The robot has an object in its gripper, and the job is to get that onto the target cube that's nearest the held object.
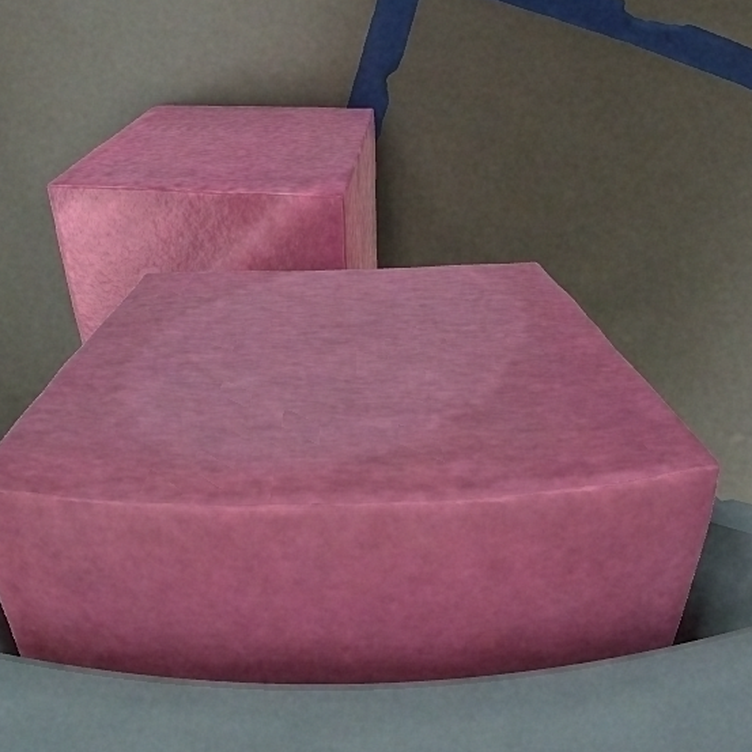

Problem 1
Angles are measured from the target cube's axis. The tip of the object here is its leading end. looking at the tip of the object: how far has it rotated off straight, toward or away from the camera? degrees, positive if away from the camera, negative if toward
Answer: +14°
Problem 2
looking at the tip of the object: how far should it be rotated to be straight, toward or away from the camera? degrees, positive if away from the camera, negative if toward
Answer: -14°
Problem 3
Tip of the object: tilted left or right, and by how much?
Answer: Left by 3°
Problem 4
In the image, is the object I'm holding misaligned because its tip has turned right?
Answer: No
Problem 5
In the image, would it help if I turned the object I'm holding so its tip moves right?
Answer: Yes
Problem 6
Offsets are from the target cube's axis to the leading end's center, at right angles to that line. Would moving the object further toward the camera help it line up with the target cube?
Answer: No
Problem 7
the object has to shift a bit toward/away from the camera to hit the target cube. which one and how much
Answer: away, 11.1 mm
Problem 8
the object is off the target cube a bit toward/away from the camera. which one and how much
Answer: toward, 11.1 mm
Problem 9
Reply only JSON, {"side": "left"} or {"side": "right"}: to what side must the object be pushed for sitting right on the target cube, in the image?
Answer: {"side": "left"}
